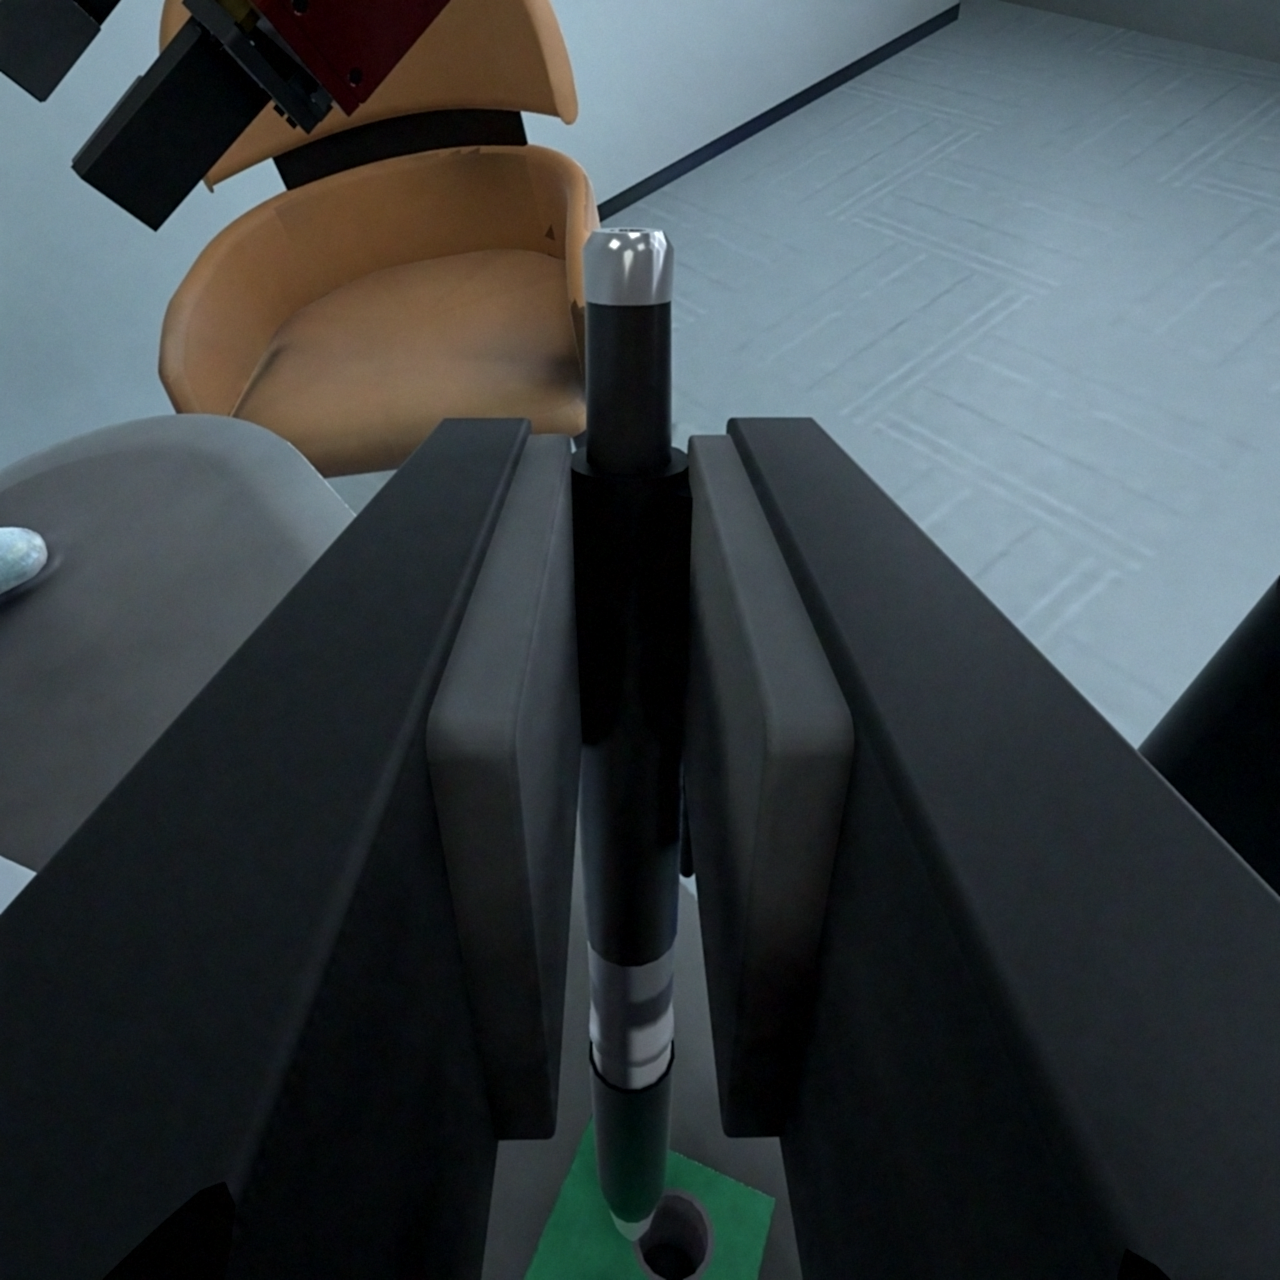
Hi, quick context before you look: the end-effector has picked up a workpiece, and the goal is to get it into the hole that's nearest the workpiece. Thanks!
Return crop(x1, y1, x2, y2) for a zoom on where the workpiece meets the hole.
crop(480, 1010, 750, 1280)
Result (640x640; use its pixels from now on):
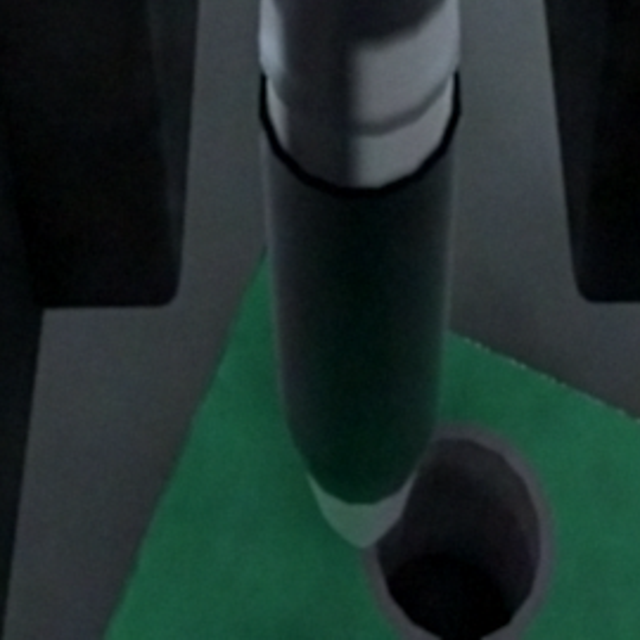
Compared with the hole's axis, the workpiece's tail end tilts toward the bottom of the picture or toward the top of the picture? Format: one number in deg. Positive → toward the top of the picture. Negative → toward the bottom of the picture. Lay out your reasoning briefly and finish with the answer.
Leading end at [362, 526]
50 mm back along its center line: [360, 115]
If it were straight, that would be at [377, 246]
The difference has a component of 133.6 px toward the top of the picture
At about 20.54 px/mm, that's 133.6 / 20.54 = 6.5 mm
Its tail end leans asin(6.5 / 50) = 7° that way, so its leading end points toward the bottom of the picture
Final answer: 7
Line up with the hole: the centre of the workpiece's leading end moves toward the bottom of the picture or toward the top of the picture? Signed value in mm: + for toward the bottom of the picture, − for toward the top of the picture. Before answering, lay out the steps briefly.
Leading end at [362, 526], hole at [458, 536]
Gap along the axis ≈ 4.2 mm
Pushed straight in, it lands at [361, 543]
Its miss has a component of 7.8 px toward the bottom of the picture
Scale that way ≈ 17.6 px/mm
Offset = 7.8 / 17.6 = 0.4 mm
Final answer: -0.4
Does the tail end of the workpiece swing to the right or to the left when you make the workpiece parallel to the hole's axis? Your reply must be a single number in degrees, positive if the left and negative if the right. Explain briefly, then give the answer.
Leading end at [362, 526]
50 mm back along its center line: [360, 115]
If it were straight, that would be at [377, 246]
The difference has a component of 17.7 px to the left
At about 19.0 px/mm, that's 17.7 / 19.0 = 0.9 mm
Its tail end leans asin(0.9 / 50) = 1° that way, so its leading end points to the right
Final answer: -1
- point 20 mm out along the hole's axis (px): [473, 447]
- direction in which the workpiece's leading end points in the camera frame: [0.00, 0.85, 0.53]
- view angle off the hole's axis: 13 degrees
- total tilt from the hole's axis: 8 degrees
